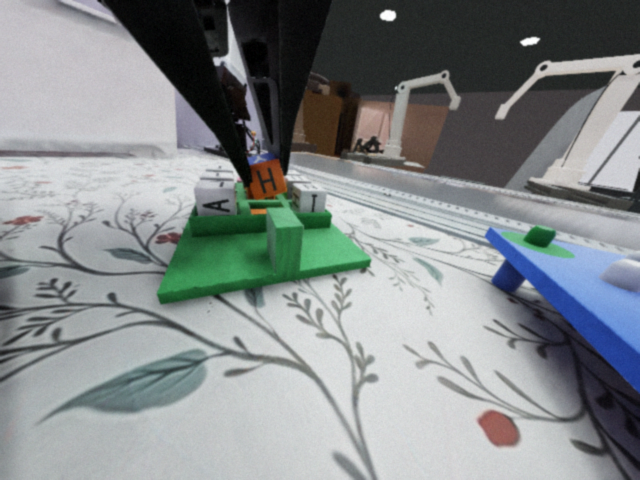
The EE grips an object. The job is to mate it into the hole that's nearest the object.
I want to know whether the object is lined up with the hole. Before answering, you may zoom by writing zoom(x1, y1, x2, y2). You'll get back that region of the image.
zoom(220, 140, 320, 240)
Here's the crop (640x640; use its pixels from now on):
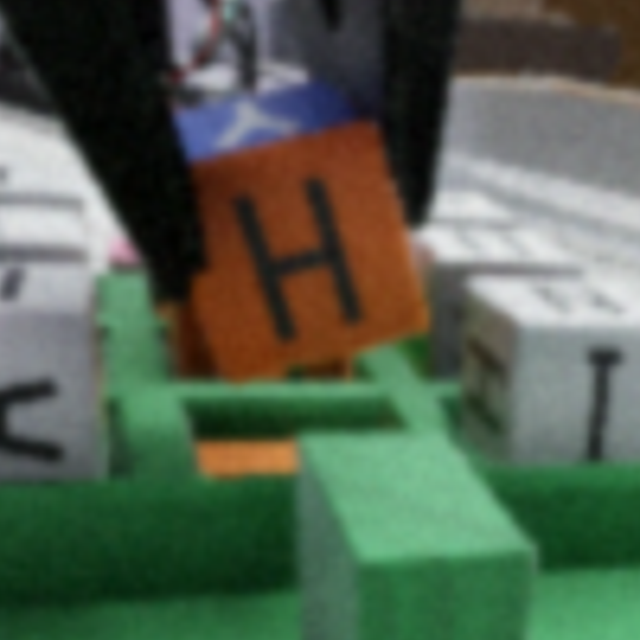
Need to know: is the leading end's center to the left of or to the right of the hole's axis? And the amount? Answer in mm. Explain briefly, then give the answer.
Leading end at (316,325), hole at (302,431)
Gap along the axis ≈ 12.7 mm
Pushed straight in, it lands at (317,444)
Its miss has a component of 14.8 px to the right
Scale that way ≈ 9.69 px/mm
Offset = 14.8 / 9.69 = 1.5 mm
Answer: 1.5 mm right
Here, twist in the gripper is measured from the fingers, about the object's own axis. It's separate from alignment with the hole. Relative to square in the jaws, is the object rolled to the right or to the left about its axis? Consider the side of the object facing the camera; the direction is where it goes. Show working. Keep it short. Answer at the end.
Across its leading end, its midline runs from (217,352) to (411,299)
Square in the fingers, that would run from (219,357) to (408,294)
So it's rolled about 8° to the left
Answer: Left
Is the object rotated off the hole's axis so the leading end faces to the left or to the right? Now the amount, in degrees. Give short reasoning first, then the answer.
Leading end at (316,325)
20 mm back along its center line: (250,119)
If it were straight, that would be at (314,110)
The difference has a component of 64.2 px to the left
At about 11.43 px/mm, that's 64.2 / 11.43 = 5.6 mm
Its tail end leans asin(5.6 / 20) = 16° that way, so its leading end points to the right
Answer: 16 degrees right
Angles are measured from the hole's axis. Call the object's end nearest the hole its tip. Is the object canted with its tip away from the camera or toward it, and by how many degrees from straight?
Tip away from the camera, 8°
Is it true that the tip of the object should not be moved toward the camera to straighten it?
No
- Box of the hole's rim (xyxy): [177, 396, 435, 473]
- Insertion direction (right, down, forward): [-0.12, 0.88, 0.47]
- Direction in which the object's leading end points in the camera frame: [0.13, 0.76, 0.63]
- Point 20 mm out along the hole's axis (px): (299,240)
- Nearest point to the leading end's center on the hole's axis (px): (300,313)
